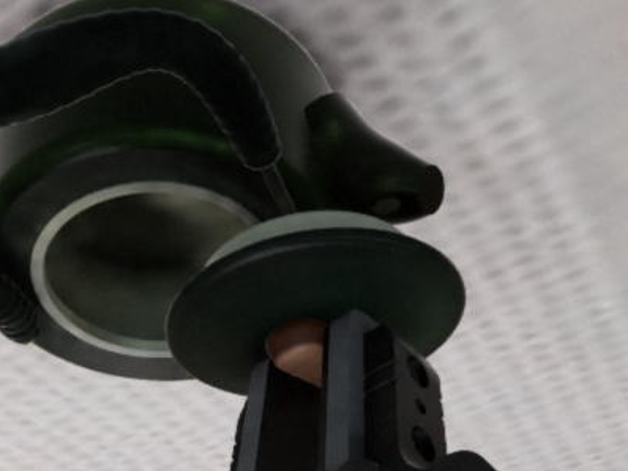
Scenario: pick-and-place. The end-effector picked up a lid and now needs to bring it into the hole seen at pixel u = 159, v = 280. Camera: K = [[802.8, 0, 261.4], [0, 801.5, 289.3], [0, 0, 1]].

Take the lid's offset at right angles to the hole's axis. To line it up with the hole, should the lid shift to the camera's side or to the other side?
the other side

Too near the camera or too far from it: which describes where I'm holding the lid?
Too near the camera.

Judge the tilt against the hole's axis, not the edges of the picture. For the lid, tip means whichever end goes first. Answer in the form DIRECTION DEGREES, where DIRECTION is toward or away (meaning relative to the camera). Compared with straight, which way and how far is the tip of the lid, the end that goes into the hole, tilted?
toward 9

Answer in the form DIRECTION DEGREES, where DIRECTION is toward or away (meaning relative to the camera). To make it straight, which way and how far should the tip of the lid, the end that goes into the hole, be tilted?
away 9

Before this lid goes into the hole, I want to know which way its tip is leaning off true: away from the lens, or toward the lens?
Toward the lens

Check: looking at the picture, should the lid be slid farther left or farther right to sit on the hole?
Farther left

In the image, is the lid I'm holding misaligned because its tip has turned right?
No

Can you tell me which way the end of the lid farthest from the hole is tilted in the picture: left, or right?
Right

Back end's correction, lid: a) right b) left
b
